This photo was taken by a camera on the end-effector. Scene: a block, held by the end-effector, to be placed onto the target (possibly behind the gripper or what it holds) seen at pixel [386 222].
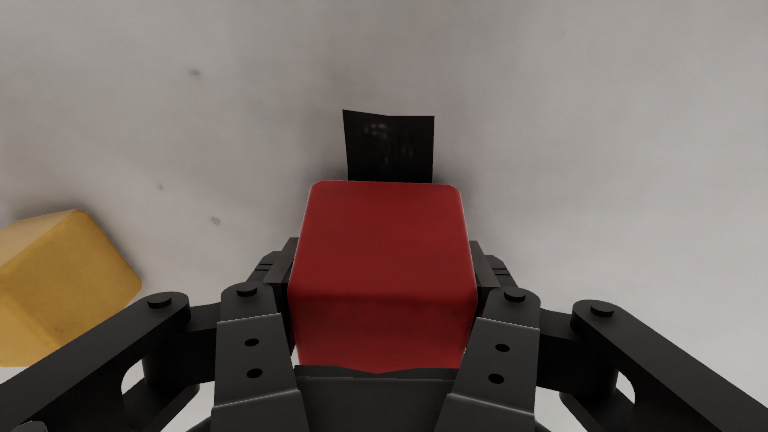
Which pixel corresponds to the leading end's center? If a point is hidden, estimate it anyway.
(383, 232)
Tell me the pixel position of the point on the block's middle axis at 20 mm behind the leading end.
(382, 274)
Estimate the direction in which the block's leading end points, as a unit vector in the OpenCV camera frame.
[0.02, -0.66, 0.75]
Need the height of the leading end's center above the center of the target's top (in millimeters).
6.7
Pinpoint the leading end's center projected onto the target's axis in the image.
(383, 233)
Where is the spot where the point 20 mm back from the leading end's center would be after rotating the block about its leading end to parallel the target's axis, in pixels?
(370, 269)
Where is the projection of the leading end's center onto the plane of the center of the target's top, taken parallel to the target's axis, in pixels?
(387, 221)
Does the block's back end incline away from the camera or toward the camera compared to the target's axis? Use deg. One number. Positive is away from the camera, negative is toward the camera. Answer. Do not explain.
2
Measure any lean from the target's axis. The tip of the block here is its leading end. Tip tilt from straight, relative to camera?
2° toward the camera.
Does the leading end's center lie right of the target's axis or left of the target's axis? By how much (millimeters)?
0.1 mm right
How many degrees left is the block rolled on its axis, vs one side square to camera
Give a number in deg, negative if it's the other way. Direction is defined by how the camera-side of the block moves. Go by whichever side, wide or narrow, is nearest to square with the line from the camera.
-1
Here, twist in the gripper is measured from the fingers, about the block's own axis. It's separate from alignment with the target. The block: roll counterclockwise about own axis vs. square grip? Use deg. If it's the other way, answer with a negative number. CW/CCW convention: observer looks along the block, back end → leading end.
-1
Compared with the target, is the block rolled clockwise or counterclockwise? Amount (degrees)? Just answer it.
1° clockwise
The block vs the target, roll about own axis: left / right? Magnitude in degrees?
1° right
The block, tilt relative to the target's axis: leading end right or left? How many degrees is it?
12° left
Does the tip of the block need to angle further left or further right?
Further right
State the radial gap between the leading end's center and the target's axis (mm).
0.6
